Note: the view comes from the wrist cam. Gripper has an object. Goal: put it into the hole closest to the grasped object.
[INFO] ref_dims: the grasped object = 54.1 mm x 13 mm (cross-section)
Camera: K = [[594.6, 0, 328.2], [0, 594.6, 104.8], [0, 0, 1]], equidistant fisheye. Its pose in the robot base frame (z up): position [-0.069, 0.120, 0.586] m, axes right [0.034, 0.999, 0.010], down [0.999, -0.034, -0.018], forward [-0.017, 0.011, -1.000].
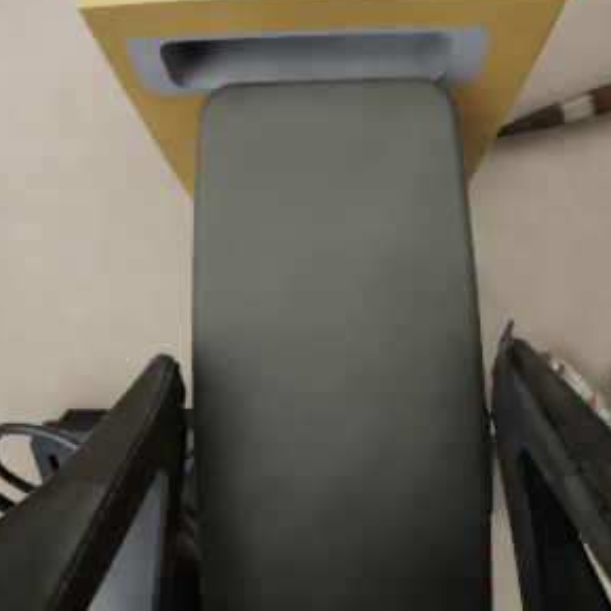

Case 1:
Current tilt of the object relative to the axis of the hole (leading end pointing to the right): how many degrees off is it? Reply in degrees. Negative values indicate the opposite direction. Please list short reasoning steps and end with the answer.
Leading end at (326, 88)
50 mm back along its center line: (336, 326)
If it were straight, that would be at (335, 324)
The difference has a component of 1.0 px to the right
At about 5.37 px/mm, that's 1.0 / 5.37 = 0.2 mm
Its back end leans asin(0.2 / 50) = 0° that way
=> 0
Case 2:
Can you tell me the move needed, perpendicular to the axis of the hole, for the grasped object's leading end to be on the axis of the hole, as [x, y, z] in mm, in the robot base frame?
[-3.6, -3.9, 6.7]
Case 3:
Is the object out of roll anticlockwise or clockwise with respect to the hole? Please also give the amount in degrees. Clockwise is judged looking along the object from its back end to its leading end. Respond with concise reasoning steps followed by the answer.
Across its leading end, its midline runs from (217, 91) to (434, 84)
Matched to the hole, that would run from (217, 92) to (435, 84)
So it's rolled about 0°
=> 0 degrees
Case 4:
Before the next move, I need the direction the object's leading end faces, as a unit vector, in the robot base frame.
[-0.92, 0.00, -0.39]
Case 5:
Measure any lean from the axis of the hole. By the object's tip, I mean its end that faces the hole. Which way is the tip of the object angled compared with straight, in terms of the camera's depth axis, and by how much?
Toward the camera, 5°
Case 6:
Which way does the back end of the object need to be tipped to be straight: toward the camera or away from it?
The back end needs to be tipped toward the camera.
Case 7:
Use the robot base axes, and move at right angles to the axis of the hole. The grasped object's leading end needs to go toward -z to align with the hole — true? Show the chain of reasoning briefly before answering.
Move to the right ≈ -4.0 mm, along [0.00, 1.00, -0.01]
Move away from the viewer ≈ -7.6 mm, along [0.47, -0.01, -0.88]
z: -4.0 × -0.01 + -7.6 × -0.88 = 6.7 mm
=> no
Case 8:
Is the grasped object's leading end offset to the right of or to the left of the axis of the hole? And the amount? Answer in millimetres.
right, 4.0 mm
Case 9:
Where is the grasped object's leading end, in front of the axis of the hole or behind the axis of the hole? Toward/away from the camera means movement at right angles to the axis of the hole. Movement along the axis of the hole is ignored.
behind
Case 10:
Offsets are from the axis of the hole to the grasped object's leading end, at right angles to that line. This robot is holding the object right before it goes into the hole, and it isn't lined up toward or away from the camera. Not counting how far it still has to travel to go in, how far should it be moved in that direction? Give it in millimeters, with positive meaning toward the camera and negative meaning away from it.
+7.6 mm
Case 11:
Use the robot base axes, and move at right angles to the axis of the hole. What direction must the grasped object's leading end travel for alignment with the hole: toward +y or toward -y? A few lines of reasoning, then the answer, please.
Move to the right ≈ -4.0 mm, along [0.00, 1.00, -0.01]
Move away from the viewer ≈ -7.6 mm, along [0.47, -0.01, -0.88]
y: -4.0 × 1.0 + -7.6 × -0.01 = -3.9 mm
=> -y
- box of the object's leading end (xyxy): [216, 72, 436, 102]
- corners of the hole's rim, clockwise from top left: (154, 42), (456, 32), (442, 80), (175, 89)
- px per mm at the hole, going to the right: 4.9
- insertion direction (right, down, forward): [-0.04, -0.88, 0.48]
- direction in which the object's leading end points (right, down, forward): [-0.04, -0.91, 0.40]
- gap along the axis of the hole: 1.9 mm
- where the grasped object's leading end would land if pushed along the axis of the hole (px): (326, 80)
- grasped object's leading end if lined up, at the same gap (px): (306, 69)
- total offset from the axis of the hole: 8.6 mm
